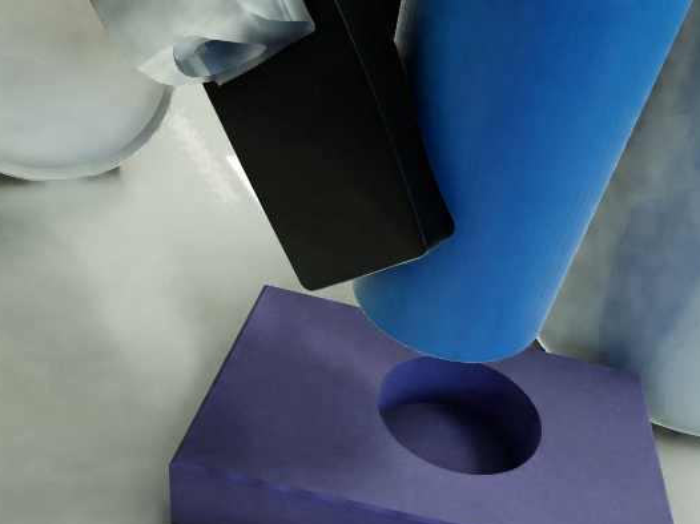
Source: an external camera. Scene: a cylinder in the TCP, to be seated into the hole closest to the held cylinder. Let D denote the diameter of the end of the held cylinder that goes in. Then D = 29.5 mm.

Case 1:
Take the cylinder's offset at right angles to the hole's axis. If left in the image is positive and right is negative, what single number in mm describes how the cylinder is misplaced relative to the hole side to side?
+7.7 mm
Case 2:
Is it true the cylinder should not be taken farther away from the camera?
No
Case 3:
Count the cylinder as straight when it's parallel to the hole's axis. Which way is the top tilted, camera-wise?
Toward the camera.
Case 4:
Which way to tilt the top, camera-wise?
Away from the camera.
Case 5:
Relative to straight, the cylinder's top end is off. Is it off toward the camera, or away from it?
toward
